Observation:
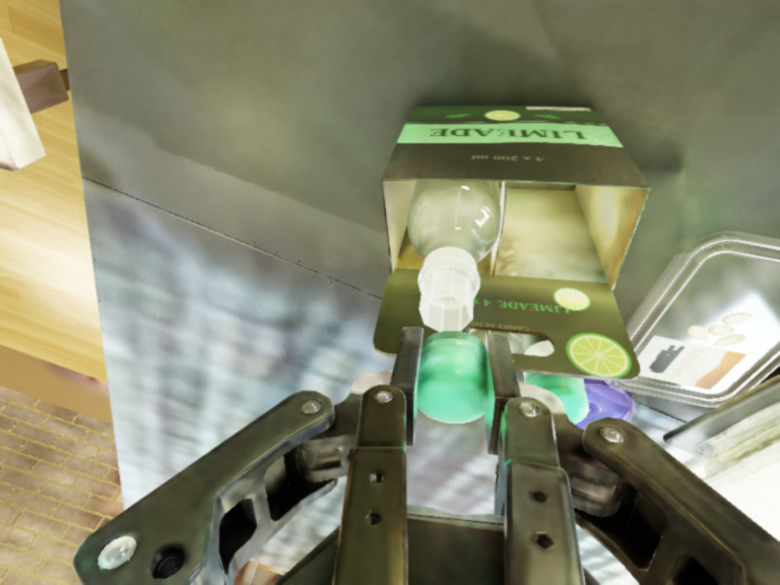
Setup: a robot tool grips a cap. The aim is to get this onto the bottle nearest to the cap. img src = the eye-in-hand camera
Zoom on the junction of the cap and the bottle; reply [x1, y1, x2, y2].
[380, 240, 550, 410]
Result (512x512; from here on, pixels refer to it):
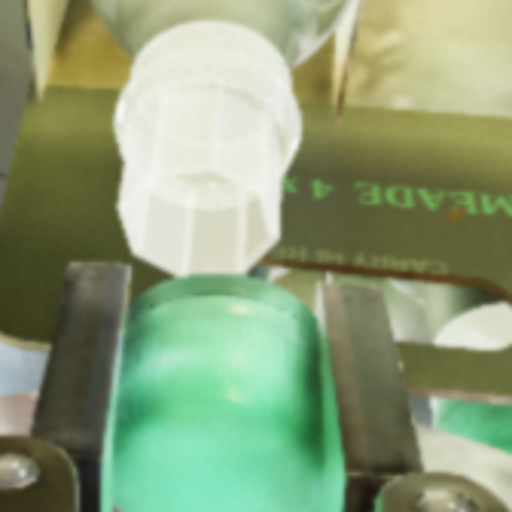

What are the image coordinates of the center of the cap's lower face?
(220, 347)

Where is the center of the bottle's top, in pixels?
(199, 223)

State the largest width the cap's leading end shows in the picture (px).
211 px

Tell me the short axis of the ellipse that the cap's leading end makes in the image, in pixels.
143 px

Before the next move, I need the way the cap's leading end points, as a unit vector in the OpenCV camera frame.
[0.15, -0.62, 0.77]

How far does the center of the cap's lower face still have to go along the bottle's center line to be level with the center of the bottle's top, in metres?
0.0160 m

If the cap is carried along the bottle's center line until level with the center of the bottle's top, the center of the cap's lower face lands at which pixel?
(225, 255)

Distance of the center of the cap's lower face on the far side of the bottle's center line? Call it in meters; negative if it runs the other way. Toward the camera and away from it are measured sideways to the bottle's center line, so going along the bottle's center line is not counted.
0.0053

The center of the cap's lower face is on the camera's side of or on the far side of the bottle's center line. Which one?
Far side

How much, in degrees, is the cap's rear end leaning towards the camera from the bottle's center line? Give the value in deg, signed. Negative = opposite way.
1

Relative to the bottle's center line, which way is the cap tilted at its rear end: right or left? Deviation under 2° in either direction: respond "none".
none

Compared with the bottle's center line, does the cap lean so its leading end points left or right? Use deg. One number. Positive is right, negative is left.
-1
